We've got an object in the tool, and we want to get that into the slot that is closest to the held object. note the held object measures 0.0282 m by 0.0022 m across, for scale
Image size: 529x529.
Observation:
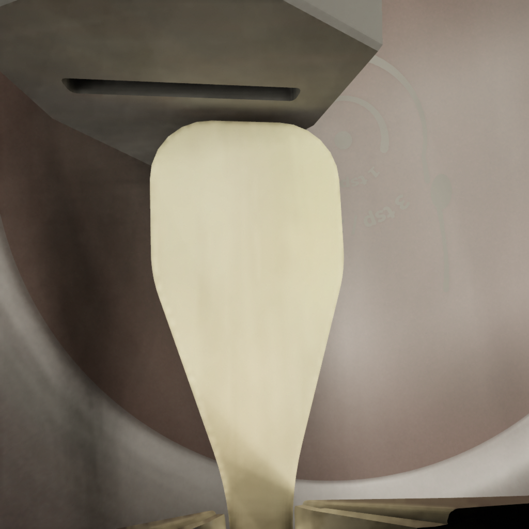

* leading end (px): (245, 123)
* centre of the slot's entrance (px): (187, 90)
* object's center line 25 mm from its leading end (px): (252, 287)
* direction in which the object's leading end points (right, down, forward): [-0.04, -0.99, 0.10]
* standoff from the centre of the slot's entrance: 2 mm
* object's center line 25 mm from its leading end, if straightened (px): (250, 287)
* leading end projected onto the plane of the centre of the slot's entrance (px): (245, 108)
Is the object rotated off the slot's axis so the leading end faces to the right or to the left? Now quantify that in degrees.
0.1° right
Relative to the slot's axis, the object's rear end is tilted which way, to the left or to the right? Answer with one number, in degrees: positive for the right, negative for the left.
-0.1
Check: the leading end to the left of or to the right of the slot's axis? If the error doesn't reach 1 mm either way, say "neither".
right
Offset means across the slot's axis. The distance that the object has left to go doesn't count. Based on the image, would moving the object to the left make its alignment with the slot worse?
No
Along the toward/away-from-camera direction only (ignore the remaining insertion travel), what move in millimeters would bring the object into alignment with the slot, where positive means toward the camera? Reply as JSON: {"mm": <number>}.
{"mm": 6}
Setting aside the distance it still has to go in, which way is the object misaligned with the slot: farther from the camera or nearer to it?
Farther
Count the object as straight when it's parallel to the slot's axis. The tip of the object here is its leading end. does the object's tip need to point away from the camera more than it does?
no
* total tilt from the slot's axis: 7.4°
